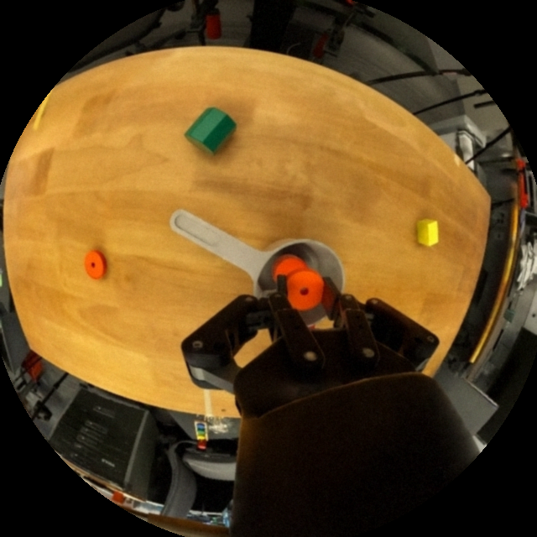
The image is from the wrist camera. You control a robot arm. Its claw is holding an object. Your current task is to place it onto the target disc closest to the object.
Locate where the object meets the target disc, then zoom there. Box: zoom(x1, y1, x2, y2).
zoom(240, 220, 340, 320)
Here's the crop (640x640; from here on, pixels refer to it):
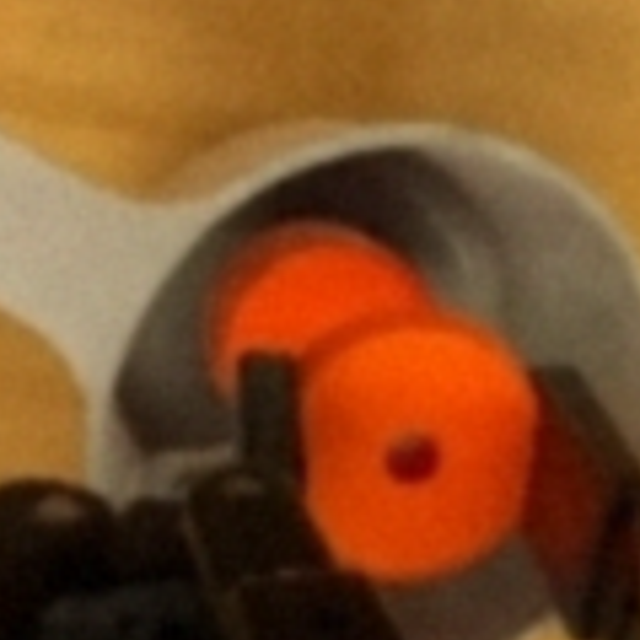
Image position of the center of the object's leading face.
(400, 429)
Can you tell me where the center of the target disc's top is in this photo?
(334, 355)
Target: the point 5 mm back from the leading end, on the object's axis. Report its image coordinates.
(405, 446)
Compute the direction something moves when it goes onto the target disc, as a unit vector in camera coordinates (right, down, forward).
[-0.14, -0.27, 0.95]
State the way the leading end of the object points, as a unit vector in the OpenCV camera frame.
[0.02, -0.36, 0.93]
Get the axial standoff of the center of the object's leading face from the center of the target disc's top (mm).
34.1
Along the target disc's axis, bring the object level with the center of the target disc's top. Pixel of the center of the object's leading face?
(337, 355)
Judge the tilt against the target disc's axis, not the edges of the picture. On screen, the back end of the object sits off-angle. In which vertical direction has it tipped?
Down
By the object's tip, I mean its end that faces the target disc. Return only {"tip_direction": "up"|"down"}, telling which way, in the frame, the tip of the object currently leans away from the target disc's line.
{"tip_direction": "up"}
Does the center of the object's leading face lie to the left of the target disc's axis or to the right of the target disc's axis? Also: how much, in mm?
0.4 mm right
